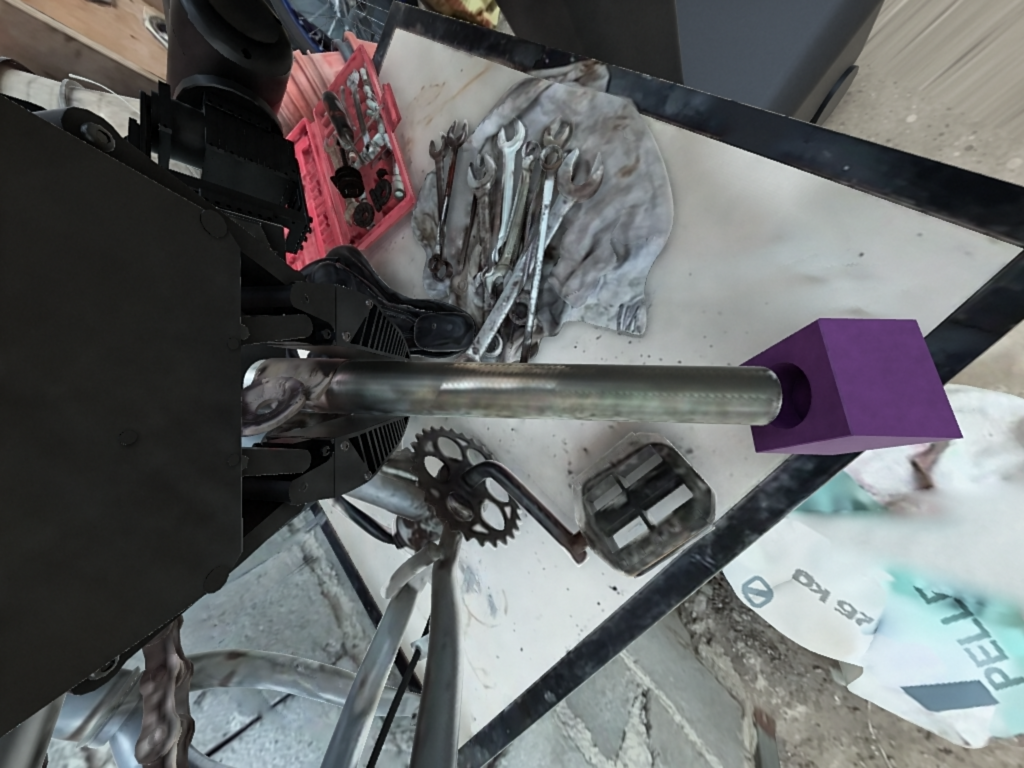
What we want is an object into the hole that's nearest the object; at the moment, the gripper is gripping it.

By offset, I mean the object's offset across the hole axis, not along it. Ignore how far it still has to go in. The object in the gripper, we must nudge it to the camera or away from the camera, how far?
Away from the camera, 1.8 mm.

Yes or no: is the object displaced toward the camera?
Yes

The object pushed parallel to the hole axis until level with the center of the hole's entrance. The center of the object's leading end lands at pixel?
[785, 396]

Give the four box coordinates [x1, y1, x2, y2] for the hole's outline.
[758, 362, 811, 429]

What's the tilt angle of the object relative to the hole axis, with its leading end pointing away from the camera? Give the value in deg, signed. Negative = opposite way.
-2

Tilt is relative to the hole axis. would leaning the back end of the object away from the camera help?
no

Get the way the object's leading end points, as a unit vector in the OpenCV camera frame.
[1.00, 0.02, -0.07]

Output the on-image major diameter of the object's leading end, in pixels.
59

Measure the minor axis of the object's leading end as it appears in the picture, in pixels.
40

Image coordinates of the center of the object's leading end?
[761, 395]

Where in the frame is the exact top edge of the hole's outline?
[782, 362]

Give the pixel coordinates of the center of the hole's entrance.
[782, 395]

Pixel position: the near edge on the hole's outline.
[811, 396]

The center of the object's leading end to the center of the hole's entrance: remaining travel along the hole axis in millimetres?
11.1 mm
